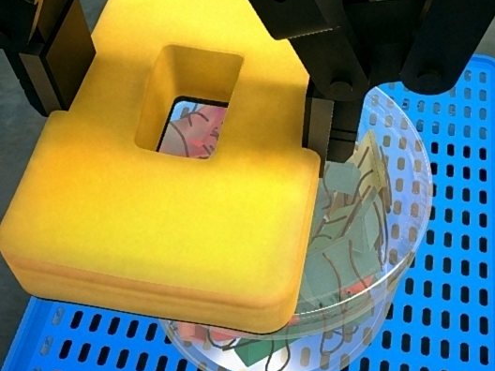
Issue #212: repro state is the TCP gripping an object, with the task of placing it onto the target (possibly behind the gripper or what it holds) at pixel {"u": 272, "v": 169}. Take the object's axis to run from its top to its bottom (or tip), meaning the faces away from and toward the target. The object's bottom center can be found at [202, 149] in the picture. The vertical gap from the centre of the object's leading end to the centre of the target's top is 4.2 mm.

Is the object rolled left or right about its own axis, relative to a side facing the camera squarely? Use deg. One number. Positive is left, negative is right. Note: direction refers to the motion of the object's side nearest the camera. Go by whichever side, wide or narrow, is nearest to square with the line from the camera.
19
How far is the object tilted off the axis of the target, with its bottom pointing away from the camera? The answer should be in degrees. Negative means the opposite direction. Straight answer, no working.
-1
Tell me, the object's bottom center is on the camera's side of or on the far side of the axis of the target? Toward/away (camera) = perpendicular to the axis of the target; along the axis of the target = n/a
far side
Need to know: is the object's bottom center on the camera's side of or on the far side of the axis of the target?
far side
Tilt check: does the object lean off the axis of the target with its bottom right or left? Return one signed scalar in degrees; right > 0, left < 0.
-2
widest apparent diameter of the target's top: 326 px
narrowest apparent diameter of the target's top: 270 px
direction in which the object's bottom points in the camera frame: [-0.05, 0.58, 0.82]
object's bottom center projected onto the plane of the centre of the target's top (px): [203, 157]
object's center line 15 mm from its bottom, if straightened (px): [197, 118]
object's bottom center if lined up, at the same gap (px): [272, 162]
